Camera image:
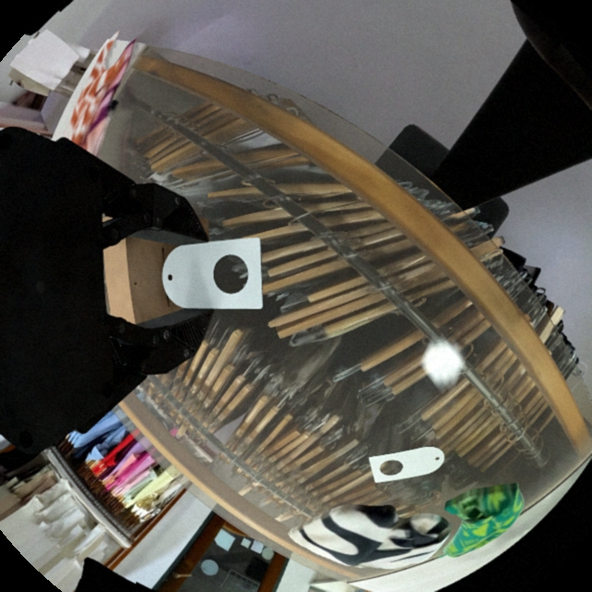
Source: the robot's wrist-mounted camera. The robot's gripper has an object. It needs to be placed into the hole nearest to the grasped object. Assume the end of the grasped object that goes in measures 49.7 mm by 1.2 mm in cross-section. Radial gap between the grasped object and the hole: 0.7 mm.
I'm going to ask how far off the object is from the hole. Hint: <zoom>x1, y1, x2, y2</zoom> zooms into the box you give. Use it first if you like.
<zoom>90, 160, 280, 350</zoom>
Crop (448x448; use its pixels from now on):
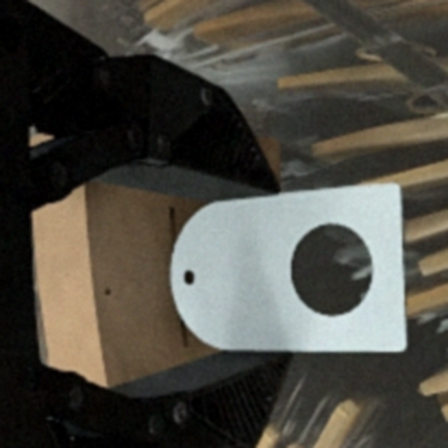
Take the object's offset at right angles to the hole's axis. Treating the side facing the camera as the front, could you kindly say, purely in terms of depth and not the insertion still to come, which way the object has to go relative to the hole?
Toward the back
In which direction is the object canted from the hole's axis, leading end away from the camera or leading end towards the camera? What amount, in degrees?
5 degrees towards
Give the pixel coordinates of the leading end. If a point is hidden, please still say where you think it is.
(171, 278)
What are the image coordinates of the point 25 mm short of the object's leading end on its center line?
(226, 275)
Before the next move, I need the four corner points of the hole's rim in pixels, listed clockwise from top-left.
(169, 207), (174, 207), (188, 347), (184, 348)
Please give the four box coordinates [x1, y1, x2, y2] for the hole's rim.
[169, 207, 188, 348]
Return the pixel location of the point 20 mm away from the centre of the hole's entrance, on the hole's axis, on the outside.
(217, 275)
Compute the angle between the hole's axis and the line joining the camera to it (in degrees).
45
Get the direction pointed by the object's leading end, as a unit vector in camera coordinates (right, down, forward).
[-0.98, 0.01, 0.20]
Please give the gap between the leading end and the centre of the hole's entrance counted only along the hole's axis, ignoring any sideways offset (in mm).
1.5
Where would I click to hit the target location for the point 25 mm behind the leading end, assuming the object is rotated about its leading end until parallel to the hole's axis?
(222, 274)
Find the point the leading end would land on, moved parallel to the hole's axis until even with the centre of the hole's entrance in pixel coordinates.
(169, 278)
